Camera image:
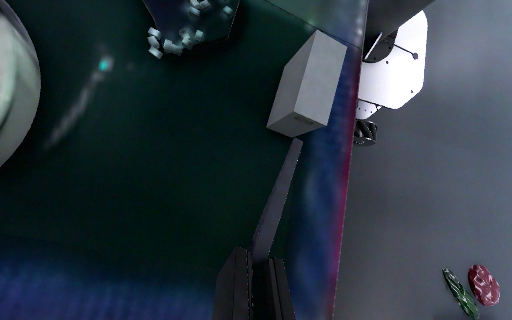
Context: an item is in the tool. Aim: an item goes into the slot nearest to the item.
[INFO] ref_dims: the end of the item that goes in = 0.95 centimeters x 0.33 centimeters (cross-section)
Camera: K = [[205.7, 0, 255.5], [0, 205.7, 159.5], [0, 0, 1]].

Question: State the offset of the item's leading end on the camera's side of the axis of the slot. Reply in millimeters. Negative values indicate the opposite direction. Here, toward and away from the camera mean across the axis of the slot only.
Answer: -3.4
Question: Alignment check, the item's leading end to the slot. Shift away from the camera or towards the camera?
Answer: towards
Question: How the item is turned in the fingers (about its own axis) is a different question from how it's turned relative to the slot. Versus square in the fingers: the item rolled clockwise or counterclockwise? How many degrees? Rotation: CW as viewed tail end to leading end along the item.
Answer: Unclear from this view: somewhere between 19° clockwise and 12° counterclockwise. I'd look again from closer, or from another side.
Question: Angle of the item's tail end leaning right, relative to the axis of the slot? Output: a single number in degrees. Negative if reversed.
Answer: -4
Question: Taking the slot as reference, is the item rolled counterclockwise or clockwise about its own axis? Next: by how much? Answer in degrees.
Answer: Unclear from this view: somewhere between 26° clockwise and 5° counterclockwise. A closer look or another angle would help.
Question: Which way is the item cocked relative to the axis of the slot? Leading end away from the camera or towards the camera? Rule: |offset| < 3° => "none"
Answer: none
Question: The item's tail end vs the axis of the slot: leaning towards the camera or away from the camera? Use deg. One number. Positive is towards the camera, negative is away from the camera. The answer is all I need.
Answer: -1
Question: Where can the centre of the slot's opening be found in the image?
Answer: (303, 120)
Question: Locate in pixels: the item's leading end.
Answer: (298, 139)
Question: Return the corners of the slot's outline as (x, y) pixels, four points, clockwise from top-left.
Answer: (292, 118), (297, 115), (314, 123), (309, 125)
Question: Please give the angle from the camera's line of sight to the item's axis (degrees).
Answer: 74°
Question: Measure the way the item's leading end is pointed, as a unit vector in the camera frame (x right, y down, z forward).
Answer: [0.36, -0.93, 0.11]
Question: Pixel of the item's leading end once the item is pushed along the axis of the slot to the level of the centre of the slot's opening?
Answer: (303, 122)
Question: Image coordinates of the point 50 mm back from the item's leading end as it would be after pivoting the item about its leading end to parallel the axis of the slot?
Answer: (277, 217)
